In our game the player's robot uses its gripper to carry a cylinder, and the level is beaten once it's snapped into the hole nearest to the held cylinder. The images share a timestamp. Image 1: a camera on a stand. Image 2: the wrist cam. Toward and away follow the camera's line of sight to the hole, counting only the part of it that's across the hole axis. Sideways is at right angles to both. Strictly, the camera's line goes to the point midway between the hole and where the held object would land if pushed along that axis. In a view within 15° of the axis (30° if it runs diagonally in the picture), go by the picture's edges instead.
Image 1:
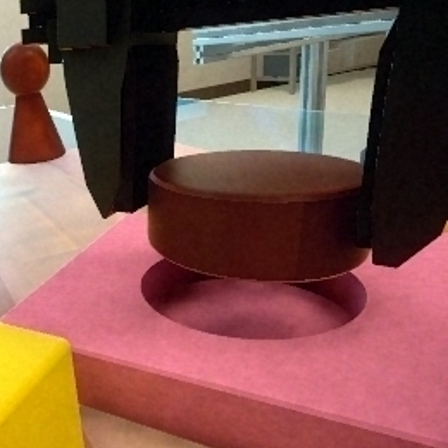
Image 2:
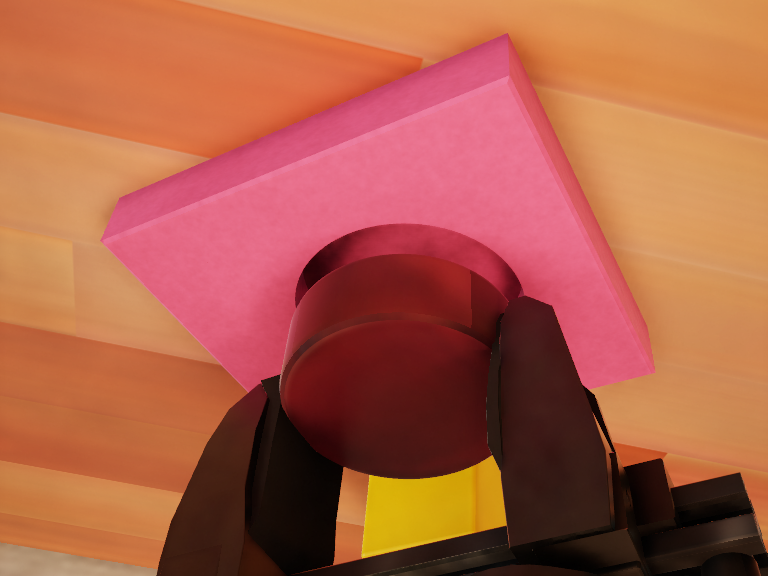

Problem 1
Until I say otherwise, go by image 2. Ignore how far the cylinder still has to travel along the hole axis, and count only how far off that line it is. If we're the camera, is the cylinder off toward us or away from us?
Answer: toward us
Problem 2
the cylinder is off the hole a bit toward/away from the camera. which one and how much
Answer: toward, 2 mm
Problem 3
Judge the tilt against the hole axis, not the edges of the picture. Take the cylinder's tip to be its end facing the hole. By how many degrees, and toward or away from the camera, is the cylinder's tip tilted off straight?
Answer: 4 degrees, away from the camera.
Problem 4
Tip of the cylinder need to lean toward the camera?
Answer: Yes
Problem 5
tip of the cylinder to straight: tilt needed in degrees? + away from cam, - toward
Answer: -4°
